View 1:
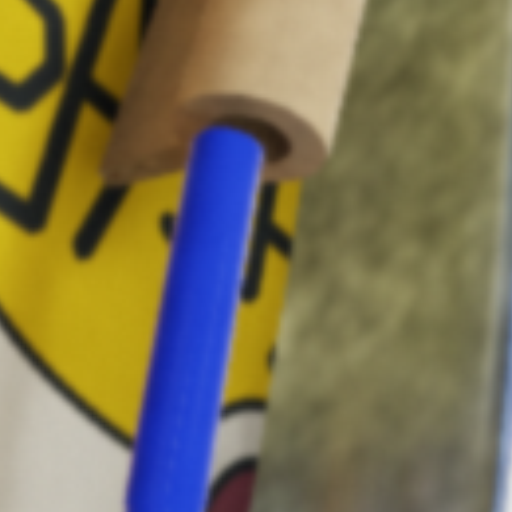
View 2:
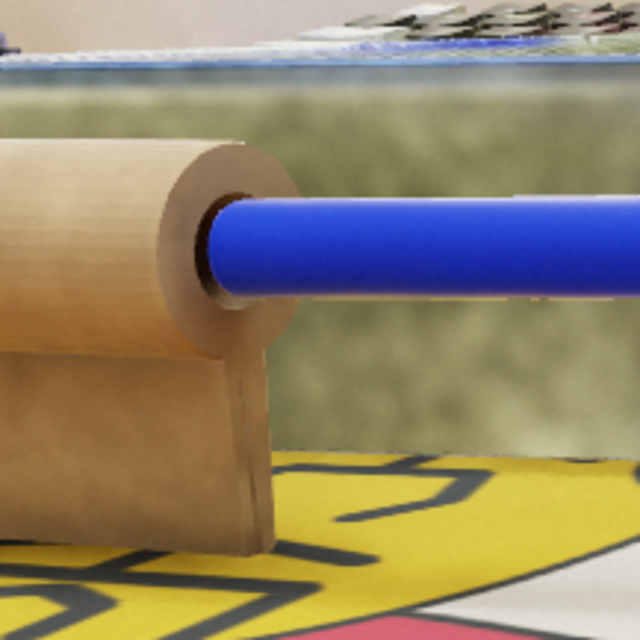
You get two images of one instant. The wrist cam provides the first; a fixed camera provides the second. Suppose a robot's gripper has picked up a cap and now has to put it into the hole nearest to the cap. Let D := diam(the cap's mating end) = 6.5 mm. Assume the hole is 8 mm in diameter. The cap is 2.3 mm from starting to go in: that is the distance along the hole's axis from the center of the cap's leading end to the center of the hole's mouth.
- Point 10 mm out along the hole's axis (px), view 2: [362, 254]
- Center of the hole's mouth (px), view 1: [248, 139]
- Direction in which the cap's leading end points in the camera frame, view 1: [0.13, -0.91, 0.39]
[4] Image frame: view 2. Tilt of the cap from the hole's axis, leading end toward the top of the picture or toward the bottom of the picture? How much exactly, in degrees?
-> 2° down
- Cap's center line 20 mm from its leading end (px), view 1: [189, 356]
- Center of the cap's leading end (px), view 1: [227, 144]
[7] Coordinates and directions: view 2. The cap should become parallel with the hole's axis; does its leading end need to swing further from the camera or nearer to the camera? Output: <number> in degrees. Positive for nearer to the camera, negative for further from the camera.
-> -6
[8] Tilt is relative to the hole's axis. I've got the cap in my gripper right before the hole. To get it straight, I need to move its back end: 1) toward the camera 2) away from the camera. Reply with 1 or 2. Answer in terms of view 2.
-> 1
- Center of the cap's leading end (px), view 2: [236, 249]
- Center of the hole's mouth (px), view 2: [237, 250]
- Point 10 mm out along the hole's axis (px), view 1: [222, 234]
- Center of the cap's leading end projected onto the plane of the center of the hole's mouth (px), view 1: [233, 123]
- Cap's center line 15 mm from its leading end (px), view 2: [445, 248]
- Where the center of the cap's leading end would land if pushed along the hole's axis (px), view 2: [208, 248]
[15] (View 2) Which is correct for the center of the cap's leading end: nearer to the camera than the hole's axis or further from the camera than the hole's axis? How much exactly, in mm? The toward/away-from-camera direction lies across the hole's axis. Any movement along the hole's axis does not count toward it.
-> 2.8 mm nearer
